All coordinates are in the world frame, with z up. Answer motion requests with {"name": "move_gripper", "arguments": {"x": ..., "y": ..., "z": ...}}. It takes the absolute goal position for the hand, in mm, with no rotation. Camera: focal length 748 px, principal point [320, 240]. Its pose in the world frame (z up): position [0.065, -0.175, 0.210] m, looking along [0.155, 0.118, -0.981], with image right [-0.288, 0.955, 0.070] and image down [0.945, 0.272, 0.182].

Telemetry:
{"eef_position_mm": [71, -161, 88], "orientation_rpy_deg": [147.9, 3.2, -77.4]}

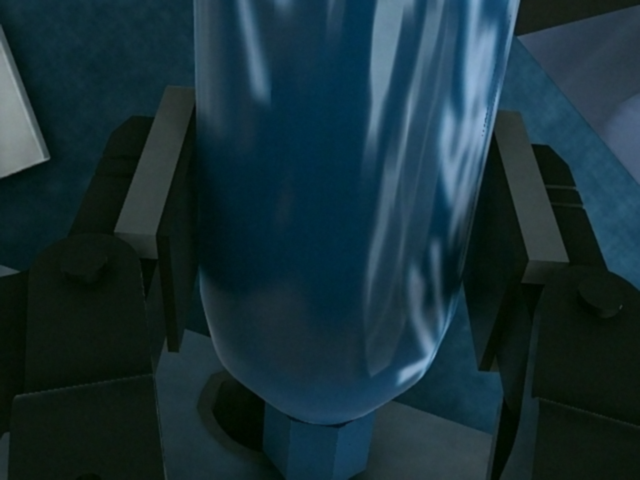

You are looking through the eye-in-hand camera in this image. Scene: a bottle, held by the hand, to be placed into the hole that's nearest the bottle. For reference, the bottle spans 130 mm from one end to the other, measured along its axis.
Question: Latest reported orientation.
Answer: [147.9, 3.2, -77.4]

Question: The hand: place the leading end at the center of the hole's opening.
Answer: {"name": "move_gripper", "arguments": {"x": 71, "y": -171, "z": 79}}
